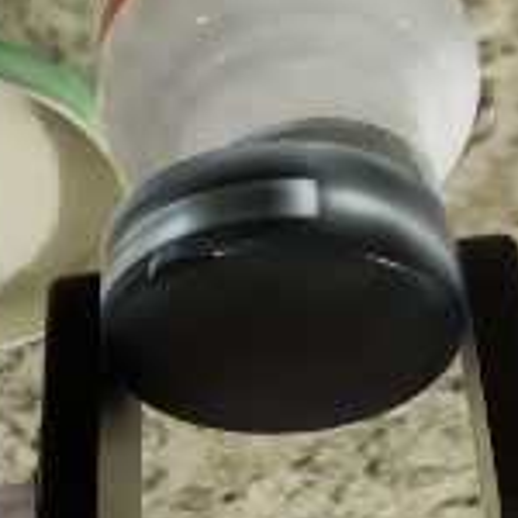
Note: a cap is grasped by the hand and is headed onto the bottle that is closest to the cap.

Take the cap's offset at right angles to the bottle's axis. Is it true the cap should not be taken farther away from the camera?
No

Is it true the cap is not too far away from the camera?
Yes

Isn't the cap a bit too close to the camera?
Yes

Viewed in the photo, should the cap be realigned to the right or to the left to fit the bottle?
Right

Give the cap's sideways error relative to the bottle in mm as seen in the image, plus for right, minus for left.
-4.5 mm

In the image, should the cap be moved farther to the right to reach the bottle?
Yes

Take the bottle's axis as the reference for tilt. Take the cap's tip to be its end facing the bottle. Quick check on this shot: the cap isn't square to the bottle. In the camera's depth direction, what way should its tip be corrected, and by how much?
Away from the camera, 12°

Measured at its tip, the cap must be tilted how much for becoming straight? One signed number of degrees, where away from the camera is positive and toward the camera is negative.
+12°

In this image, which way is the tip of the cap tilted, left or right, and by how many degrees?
Right, 4 degrees

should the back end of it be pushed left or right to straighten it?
right
